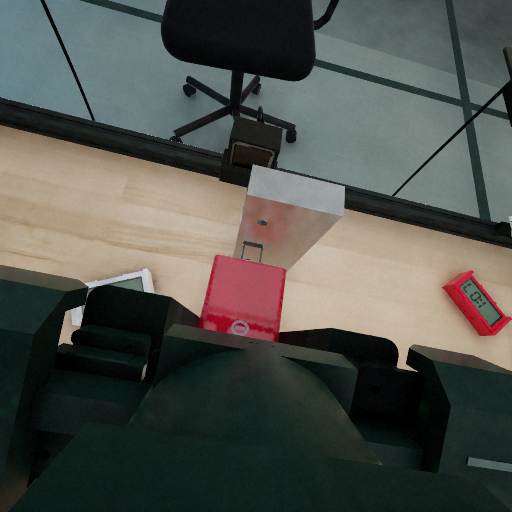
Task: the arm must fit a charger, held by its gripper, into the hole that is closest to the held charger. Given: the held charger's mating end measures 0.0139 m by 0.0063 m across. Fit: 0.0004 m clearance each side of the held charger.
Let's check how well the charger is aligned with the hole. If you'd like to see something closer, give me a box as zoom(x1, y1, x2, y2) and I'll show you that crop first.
zoom(200, 230, 300, 330)
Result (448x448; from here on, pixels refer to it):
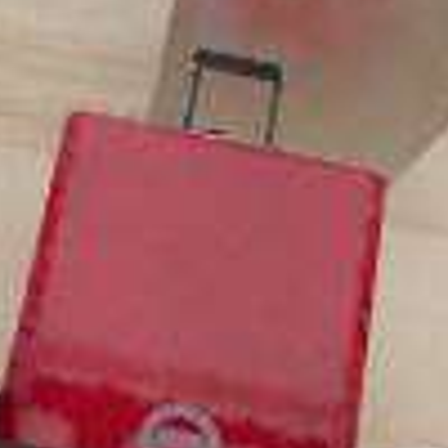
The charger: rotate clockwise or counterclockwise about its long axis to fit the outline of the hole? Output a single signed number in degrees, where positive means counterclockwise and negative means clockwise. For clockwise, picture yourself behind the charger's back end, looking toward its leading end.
0
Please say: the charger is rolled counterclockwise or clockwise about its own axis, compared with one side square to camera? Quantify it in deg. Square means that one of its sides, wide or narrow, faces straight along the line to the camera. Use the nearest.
Clockwise, 4°
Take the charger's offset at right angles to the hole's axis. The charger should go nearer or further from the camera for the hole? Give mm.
Further, 3 mm.
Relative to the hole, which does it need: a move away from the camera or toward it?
away
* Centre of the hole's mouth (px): (238, 65)
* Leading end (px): (236, 75)
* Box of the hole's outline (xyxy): [191, 48, 287, 83]
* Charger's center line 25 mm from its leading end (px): (210, 224)
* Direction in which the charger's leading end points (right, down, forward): [0.16, -0.91, 0.39]
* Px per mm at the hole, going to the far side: 2.4
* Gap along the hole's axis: 3 mm
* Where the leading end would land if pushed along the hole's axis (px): (239, 58)
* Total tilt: 2°
